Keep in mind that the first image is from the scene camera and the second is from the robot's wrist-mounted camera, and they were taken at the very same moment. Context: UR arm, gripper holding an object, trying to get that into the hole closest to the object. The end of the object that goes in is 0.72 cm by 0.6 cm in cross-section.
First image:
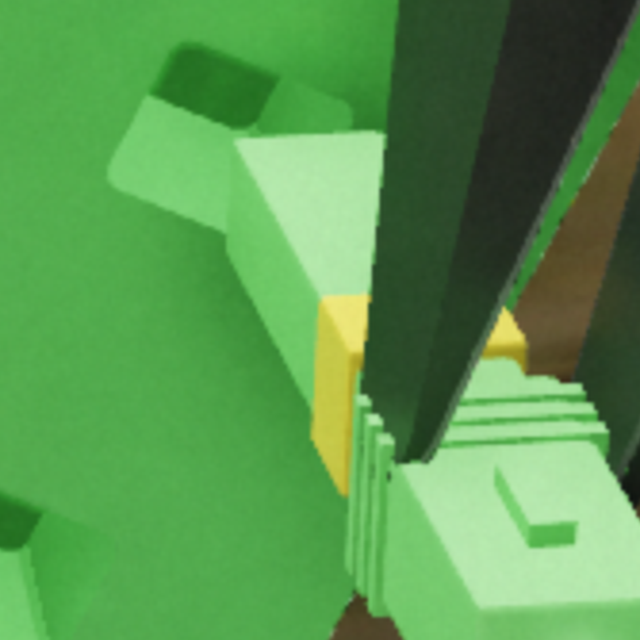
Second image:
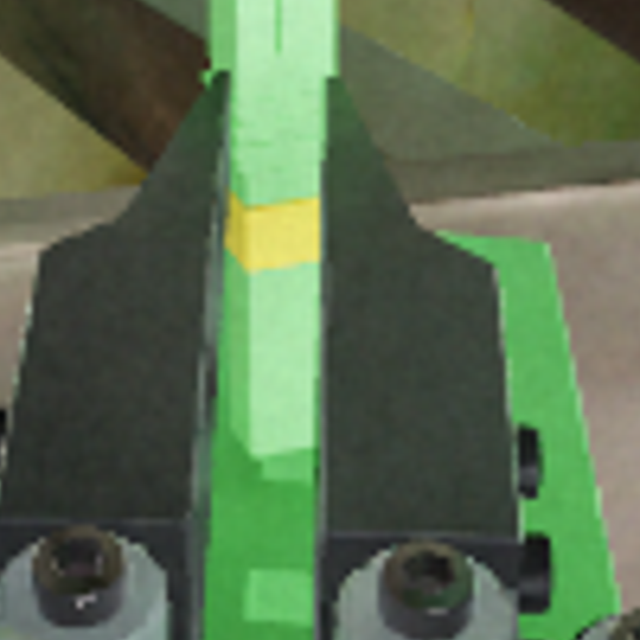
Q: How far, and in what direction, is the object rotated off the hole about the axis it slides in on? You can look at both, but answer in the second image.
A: 24.0 degrees counterclockwise
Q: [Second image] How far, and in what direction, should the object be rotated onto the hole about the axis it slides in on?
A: 24.0 degrees clockwise
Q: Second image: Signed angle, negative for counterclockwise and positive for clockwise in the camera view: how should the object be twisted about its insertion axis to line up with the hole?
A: 24.0°
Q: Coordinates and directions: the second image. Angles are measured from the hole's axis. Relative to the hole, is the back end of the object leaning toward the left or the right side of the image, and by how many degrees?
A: Toward the left side, 4.4 degrees
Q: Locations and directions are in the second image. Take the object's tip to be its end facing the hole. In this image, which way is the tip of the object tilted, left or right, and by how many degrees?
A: Right, 4.4 degrees
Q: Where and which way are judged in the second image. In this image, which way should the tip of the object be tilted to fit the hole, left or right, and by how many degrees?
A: Left, 4.4 degrees
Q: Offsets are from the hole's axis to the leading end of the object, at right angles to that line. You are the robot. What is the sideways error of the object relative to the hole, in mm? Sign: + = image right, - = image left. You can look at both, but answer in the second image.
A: -3.3 mm
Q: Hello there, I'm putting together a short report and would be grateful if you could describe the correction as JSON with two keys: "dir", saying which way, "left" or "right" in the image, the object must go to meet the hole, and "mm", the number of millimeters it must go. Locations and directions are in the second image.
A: {"dir": "right", "mm": 3.3}
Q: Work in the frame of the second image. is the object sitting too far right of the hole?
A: no
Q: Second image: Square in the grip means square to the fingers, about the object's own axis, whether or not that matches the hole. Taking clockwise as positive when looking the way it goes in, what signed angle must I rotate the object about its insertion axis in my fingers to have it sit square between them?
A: 22.2°
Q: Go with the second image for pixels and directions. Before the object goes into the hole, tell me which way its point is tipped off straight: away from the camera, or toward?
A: Away
